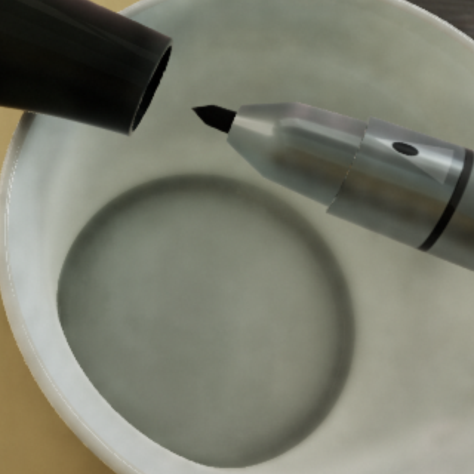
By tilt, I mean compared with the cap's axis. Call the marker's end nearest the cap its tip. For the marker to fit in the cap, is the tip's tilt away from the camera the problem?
Yes

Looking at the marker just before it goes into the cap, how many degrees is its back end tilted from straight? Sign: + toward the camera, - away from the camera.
+6°

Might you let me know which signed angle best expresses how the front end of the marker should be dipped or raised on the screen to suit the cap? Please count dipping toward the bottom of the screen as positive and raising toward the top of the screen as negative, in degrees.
-4°

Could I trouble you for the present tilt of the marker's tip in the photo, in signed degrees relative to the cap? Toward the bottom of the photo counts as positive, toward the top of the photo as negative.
+4°

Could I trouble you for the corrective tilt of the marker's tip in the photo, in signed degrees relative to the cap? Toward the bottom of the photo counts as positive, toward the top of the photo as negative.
-4°
